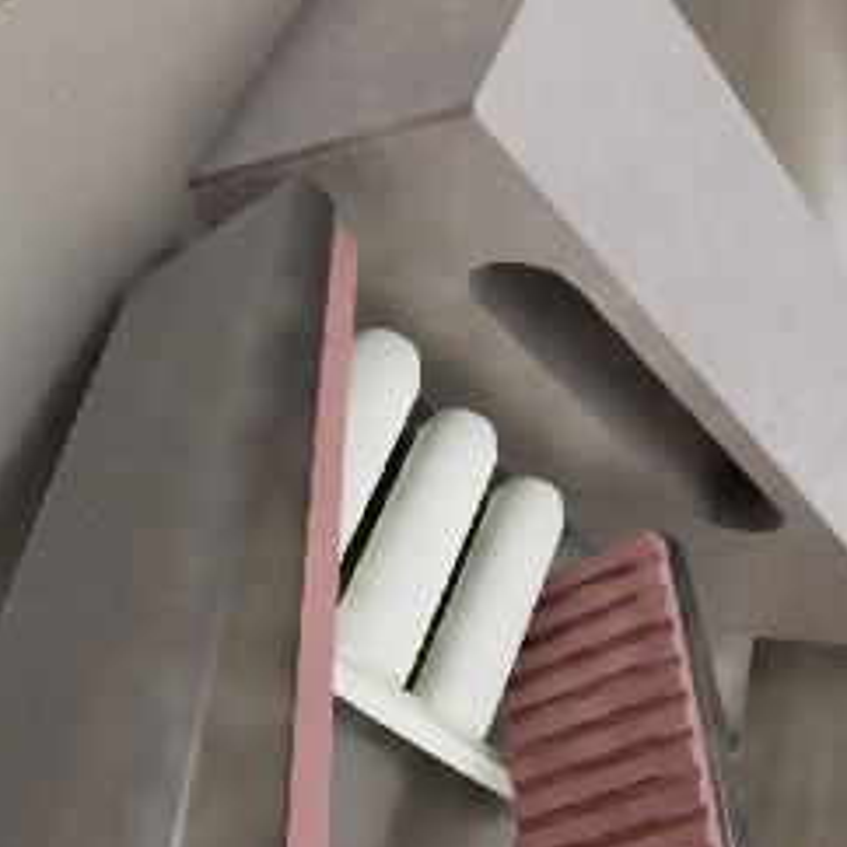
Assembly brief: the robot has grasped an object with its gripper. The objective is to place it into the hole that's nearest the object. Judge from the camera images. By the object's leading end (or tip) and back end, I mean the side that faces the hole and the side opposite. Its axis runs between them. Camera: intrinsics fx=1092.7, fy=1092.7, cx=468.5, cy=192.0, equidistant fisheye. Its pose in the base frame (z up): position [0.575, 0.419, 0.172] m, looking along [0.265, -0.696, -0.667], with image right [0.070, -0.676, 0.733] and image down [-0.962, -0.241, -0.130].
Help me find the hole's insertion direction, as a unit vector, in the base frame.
[0.90, -0.44, 0.00]
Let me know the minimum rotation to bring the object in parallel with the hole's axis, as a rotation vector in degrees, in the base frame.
[-2, -4, 4]
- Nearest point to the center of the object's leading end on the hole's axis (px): (638, 441)
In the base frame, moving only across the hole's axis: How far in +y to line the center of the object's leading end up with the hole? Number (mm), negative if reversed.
-9.2
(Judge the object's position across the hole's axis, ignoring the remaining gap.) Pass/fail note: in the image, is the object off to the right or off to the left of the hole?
Off to the left
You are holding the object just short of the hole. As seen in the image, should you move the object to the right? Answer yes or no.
Yes
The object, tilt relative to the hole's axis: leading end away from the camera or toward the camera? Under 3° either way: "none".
Away
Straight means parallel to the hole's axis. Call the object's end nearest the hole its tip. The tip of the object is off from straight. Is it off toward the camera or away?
away
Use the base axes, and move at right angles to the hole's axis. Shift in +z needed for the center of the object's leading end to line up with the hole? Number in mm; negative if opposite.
19.1
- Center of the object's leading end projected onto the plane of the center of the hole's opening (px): (438, 367)
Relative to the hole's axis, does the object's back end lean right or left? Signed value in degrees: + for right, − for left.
0
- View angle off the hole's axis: 65°
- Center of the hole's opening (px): (645, 419)
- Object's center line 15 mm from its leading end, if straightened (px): (370, 519)
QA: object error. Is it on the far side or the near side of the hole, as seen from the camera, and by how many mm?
Far side, 6.0 mm
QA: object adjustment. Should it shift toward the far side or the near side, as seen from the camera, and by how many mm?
Near side, 6.0 mm
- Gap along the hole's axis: 2.4 mm
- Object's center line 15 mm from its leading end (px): (371, 514)
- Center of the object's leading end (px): (429, 387)
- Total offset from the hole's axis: 21.7 mm
